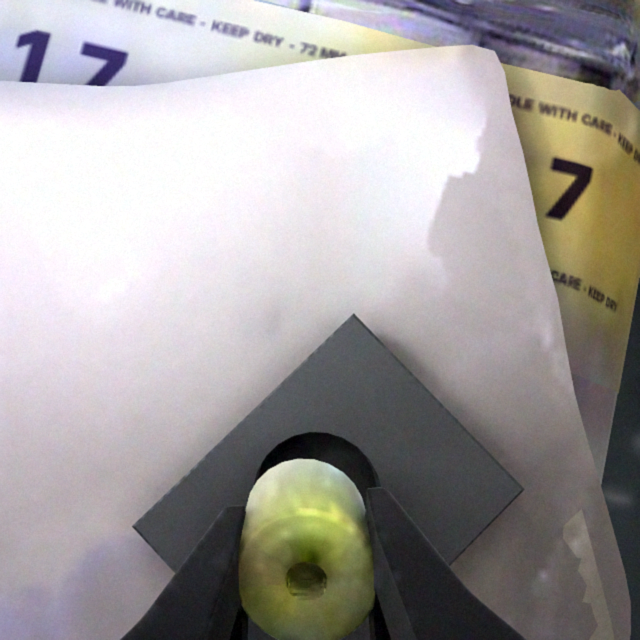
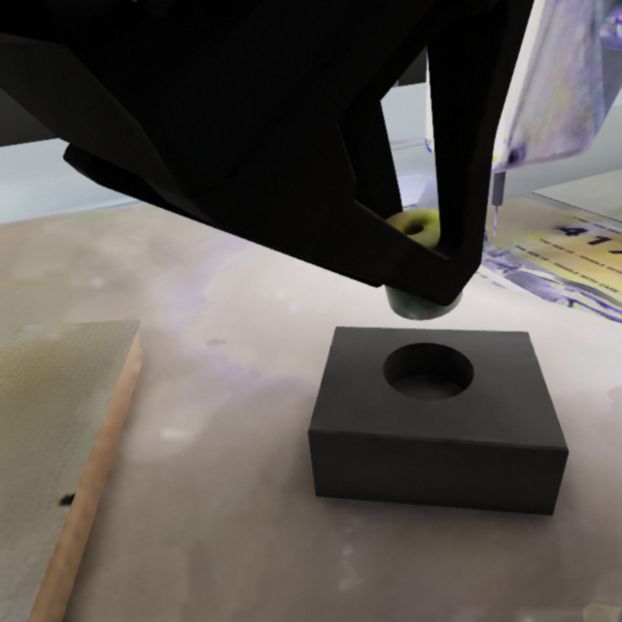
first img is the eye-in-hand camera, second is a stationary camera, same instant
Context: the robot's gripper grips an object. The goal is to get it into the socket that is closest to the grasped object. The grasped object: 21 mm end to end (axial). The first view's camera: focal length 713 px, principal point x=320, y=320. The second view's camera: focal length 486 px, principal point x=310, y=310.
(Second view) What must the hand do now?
Swing the object's back end 8.6° right and 9.5° away from the camera, pivoting on its leading end. Then guide it straight in.
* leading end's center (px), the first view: x=306, y=517
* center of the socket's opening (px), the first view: x=317, y=499
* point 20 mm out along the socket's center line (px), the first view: x=320, y=516
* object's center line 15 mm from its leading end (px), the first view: x=306, y=558
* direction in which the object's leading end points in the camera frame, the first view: [-0.02, -0.12, 0.99]
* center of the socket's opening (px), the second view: x=427, y=369
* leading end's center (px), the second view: x=424, y=295
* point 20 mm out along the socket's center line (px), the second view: x=430, y=308
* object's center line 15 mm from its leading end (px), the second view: x=417, y=247
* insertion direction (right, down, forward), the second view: [0.09, 0.86, 0.51]
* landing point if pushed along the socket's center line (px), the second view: x=422, y=364
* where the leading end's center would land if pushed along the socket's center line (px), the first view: x=306, y=497
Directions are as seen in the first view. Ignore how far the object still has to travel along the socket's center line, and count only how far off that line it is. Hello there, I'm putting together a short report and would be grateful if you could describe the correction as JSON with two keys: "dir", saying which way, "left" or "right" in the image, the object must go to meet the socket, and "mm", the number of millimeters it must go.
{"dir": "right", "mm": 2.3}
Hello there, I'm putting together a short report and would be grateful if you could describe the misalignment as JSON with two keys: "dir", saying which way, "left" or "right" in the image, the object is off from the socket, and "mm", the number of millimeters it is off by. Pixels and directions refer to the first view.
{"dir": "left", "mm": 2.3}
